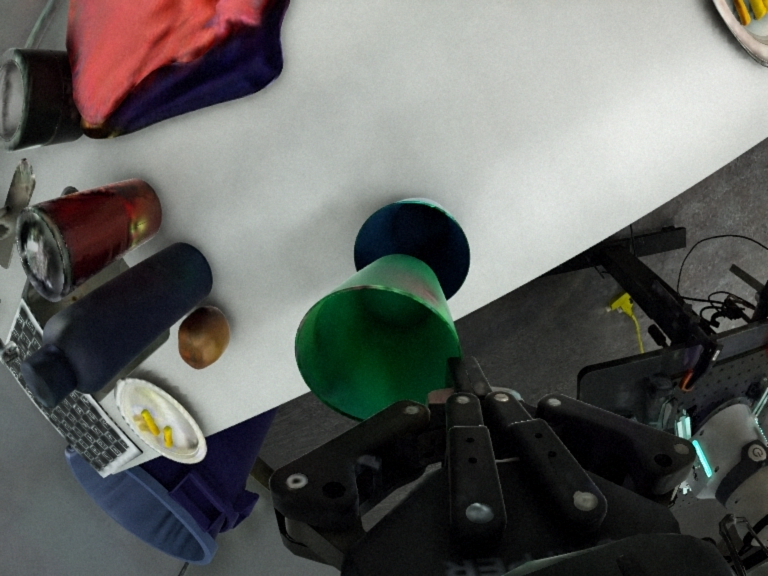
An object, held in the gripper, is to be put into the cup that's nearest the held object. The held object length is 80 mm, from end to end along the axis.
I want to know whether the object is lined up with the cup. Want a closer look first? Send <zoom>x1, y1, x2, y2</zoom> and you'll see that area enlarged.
<zoom>270, 170, 530, 430</zoom>
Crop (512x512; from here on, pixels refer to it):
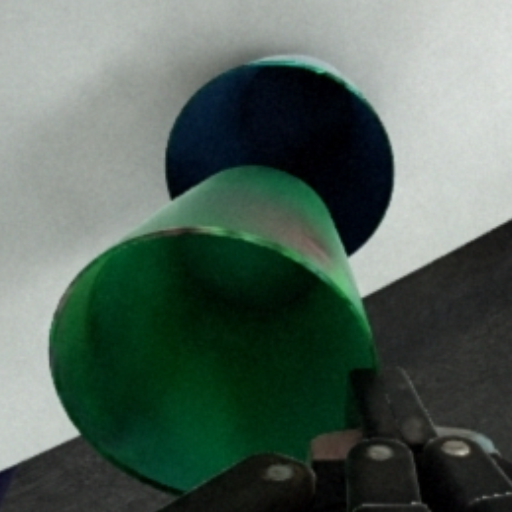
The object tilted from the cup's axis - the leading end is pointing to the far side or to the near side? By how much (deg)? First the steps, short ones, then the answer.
If it were straight, the object would be seen about 27° from end-on
It's seen about 26° from end-on
Its rear end leans 27 - 26 = 1° to the near side, so its leading end points to the far side
=> Far side, 1°
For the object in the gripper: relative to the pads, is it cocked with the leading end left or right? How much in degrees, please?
Right, 8°
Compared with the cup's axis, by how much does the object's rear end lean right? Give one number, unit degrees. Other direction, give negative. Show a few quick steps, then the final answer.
Leading end at (255, 240)
50 mm back along its center line: (232, 319)
If it were straight, that would be at (232, 321)
The difference has a component of 1.1 px left
At about 3.75 px/mm, that's 1.1 / 3.75 = 0.3 mm
Its rear end leans asin(0.3 / 50) = 0° that way
=> 0
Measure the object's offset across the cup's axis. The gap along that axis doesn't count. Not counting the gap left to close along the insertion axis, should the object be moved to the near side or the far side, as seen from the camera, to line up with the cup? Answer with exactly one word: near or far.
near
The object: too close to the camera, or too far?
Too far
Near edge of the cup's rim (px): (307, 68)
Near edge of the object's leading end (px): (275, 167)
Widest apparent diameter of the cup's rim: 224 px
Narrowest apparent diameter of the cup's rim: 208 px
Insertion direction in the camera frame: [0.16, -0.42, 0.89]
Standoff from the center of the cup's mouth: 20.3 mm
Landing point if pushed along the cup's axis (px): (262, 215)
